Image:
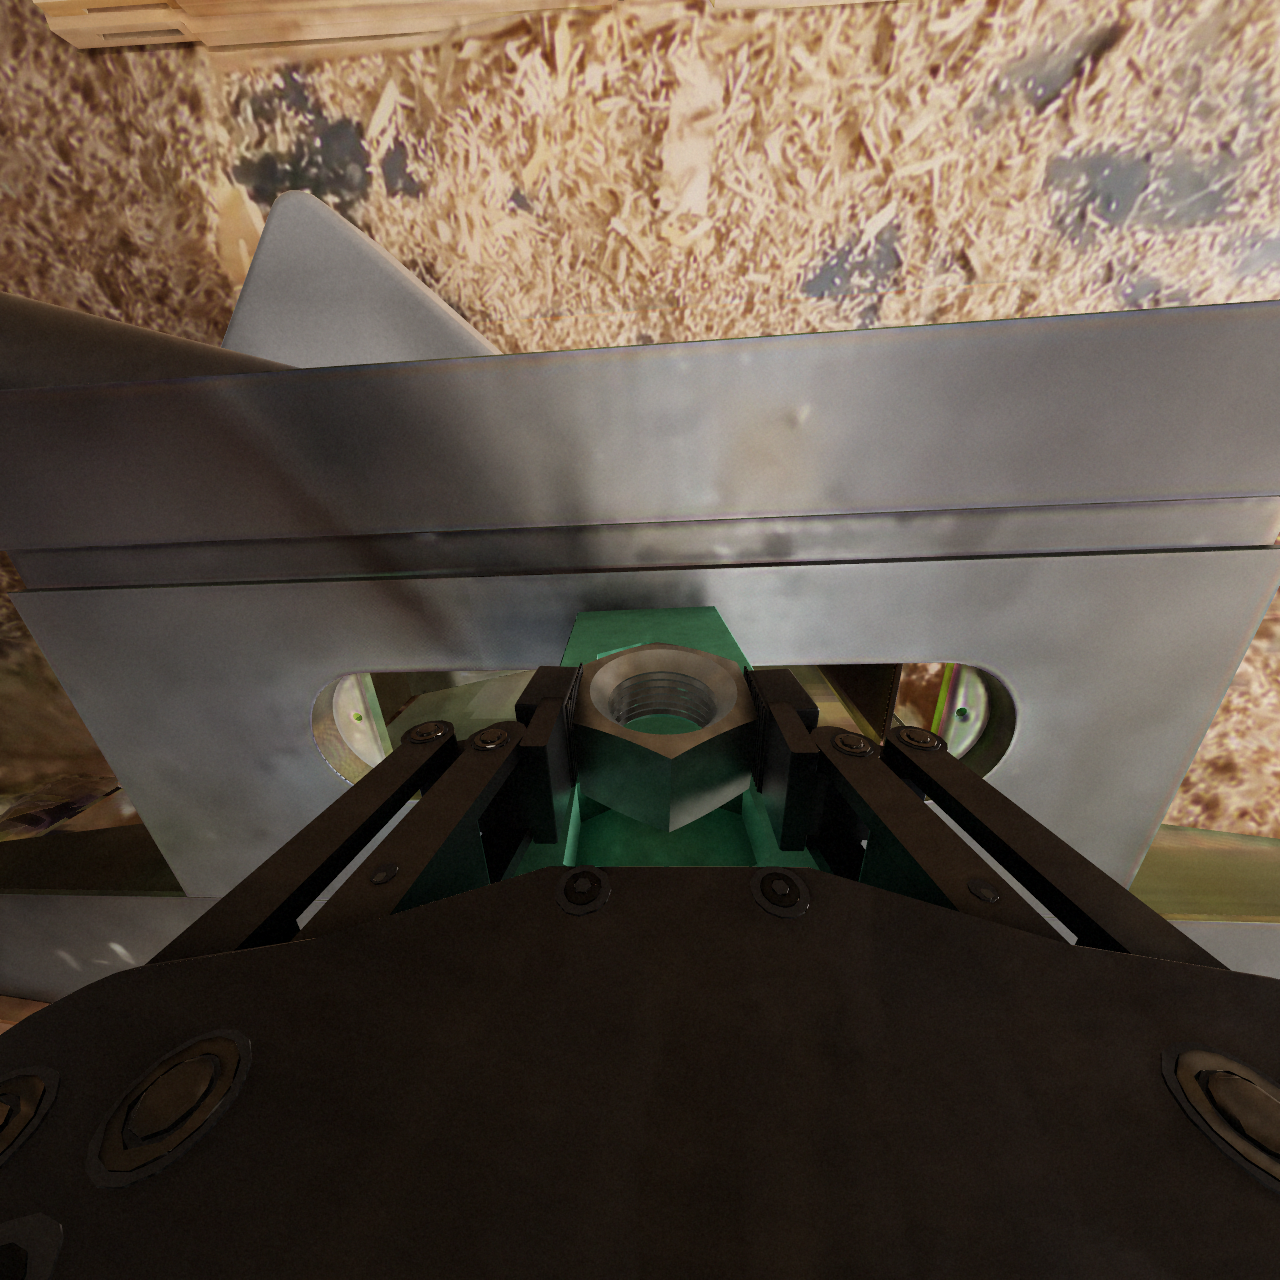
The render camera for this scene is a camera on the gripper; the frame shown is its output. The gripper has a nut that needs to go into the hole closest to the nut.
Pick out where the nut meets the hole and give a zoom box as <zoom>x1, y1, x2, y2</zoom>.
<zoom>400, 630, 820, 1050</zoom>
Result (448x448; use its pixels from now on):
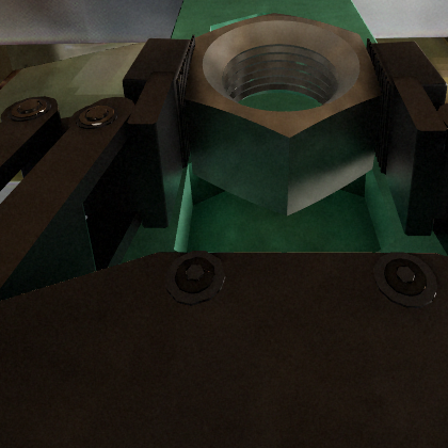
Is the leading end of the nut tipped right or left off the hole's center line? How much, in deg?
Left, 2°
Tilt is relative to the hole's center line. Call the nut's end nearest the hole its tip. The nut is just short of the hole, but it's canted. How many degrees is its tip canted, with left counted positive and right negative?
+2°
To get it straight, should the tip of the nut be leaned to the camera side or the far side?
Lean it 7° to the camera side.
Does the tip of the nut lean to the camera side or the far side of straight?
It leans to the far side, by 7°.
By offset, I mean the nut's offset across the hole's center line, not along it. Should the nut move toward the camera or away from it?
toward
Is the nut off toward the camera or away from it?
away
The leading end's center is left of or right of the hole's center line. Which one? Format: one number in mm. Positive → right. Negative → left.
0
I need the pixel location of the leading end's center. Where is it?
(279, 137)
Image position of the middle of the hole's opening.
(281, 197)
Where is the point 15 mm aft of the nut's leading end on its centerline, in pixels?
(280, 77)
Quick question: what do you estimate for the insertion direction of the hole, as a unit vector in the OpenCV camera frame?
[0.04, 0.93, 0.37]
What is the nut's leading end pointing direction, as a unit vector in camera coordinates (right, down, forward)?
[0.01, 0.88, 0.48]
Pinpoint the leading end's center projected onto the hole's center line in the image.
(280, 166)
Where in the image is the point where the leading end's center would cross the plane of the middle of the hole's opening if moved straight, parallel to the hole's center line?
(279, 166)
